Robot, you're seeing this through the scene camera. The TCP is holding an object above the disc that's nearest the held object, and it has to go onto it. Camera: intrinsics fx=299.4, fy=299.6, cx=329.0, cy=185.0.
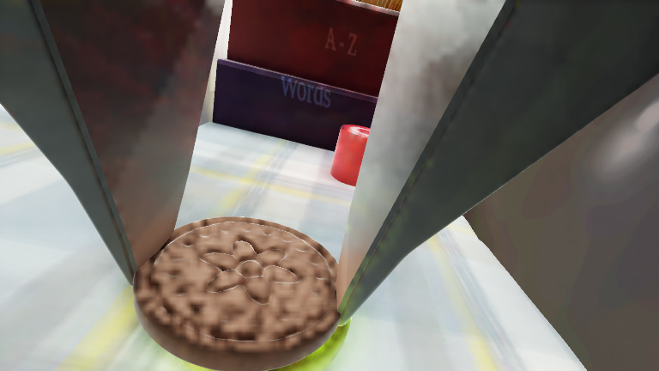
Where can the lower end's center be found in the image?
(247, 286)
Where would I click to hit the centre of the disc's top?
(269, 285)
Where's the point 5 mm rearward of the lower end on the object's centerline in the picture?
(250, 270)
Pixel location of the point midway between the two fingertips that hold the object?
(242, 282)
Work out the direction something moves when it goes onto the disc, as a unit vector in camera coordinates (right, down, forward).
[-0.23, 0.89, 0.39]
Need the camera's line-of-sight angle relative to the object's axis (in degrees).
46
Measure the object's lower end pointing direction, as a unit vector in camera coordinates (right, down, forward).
[-0.24, 0.89, 0.39]
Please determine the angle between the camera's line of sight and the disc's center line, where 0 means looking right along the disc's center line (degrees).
47
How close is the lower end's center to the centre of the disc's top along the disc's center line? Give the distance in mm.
1.5 mm
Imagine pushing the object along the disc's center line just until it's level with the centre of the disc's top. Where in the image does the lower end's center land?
(246, 290)
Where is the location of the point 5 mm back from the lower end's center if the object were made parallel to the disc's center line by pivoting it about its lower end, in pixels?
(250, 269)
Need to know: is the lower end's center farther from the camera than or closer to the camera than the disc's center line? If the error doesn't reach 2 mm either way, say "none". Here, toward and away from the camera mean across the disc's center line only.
closer
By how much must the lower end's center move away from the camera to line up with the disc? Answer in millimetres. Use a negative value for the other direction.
2.6
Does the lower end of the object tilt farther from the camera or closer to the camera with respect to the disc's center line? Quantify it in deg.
0°
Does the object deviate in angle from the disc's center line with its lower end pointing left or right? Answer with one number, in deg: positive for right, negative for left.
-1
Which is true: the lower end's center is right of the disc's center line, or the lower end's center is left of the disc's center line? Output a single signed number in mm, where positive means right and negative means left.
-5.3
